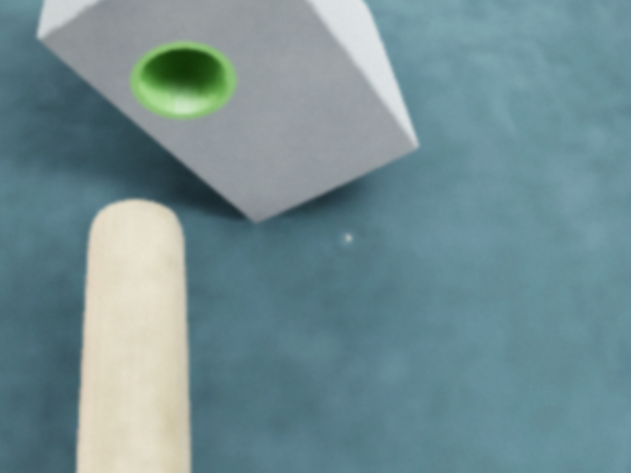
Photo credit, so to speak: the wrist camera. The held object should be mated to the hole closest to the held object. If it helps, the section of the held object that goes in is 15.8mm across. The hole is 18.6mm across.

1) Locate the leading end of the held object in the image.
(136, 217)
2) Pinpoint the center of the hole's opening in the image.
(183, 82)
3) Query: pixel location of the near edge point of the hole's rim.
(184, 48)
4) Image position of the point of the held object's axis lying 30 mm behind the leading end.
(133, 383)
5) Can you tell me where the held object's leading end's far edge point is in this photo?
(138, 240)
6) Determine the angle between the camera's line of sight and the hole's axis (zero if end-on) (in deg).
44°
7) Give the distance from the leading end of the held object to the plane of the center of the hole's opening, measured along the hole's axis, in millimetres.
35 mm
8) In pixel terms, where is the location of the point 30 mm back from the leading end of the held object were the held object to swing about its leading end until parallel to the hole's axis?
(132, 384)
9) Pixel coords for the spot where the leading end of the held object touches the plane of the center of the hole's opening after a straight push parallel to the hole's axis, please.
(140, 75)
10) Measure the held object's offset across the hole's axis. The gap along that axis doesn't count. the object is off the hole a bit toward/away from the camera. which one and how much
toward, 2 mm
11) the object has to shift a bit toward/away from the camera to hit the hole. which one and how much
away, 2 mm
